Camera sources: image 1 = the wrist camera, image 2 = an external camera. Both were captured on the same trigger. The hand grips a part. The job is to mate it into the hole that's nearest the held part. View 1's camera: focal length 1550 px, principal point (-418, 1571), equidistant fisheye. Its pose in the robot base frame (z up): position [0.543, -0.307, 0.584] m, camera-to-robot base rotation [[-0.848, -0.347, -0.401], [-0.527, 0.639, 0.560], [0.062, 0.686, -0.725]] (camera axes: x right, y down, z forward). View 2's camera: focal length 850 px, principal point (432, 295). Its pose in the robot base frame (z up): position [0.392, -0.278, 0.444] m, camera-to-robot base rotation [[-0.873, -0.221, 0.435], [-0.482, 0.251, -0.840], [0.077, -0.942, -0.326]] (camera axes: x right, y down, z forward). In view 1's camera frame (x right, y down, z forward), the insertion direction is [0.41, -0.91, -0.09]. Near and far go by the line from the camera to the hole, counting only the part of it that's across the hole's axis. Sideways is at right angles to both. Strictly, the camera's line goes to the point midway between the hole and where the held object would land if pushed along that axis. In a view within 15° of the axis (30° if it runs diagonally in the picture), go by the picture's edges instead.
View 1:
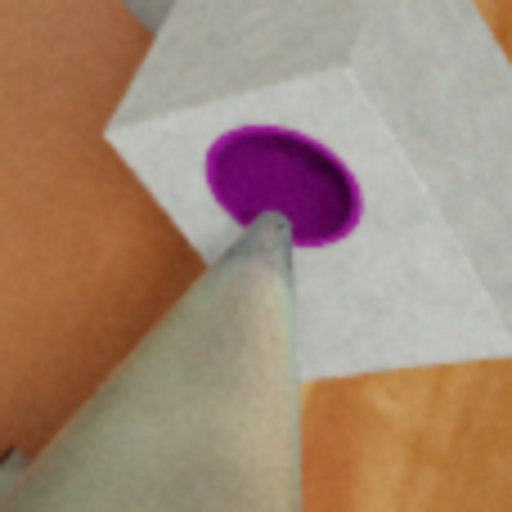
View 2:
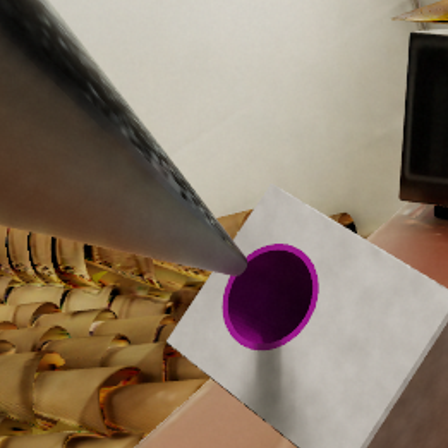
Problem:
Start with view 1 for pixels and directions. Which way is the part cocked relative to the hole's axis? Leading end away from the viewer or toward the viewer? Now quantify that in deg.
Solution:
1° away
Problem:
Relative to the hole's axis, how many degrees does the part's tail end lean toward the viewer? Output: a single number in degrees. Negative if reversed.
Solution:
1
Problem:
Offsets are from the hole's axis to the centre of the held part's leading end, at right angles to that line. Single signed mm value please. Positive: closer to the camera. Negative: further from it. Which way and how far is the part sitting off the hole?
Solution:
2
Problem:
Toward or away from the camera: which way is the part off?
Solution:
Toward the camera
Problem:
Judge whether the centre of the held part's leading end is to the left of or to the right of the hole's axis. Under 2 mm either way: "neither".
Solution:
neither
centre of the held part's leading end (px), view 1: (277, 215)
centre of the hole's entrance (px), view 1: (283, 187)
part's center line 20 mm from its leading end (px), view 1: (243, 308)
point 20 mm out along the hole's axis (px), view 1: (247, 274)
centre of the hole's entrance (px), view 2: (269, 296)
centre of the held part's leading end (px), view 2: (243, 268)
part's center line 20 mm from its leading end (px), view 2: (169, 222)
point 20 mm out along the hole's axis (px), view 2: (200, 259)
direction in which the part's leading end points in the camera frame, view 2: [0.35, 0.32, 0.88]
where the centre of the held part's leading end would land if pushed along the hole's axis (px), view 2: (271, 284)
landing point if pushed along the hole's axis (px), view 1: (292, 178)
